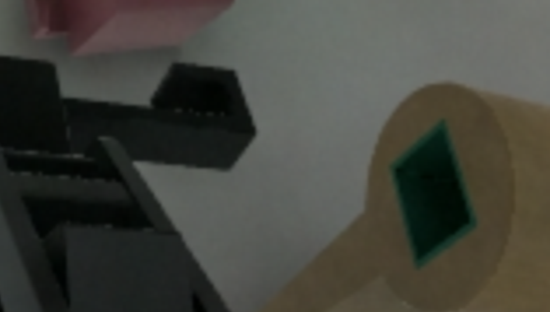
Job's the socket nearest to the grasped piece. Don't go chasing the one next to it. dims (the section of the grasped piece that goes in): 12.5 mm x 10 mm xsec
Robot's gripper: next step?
Tilt the grasped piece's back end 5.5 degrees up in the image and 4.2 degrees away from the camera, pivoting on its leading end. Turn it 5.7 degrees clockwise, as seen from its back end. Shift the grasped piece 4.6 mm down in the image and 2.2 mm away from the camera. Then guide it straight in.
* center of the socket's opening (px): [430, 193]
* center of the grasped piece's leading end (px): [233, 119]
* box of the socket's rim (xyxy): [394, 127, 471, 260]
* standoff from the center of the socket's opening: 37.0 mm
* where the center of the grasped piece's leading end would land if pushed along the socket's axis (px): [442, 167]
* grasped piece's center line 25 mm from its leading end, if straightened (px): [83, 86]
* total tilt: 6.9 degrees
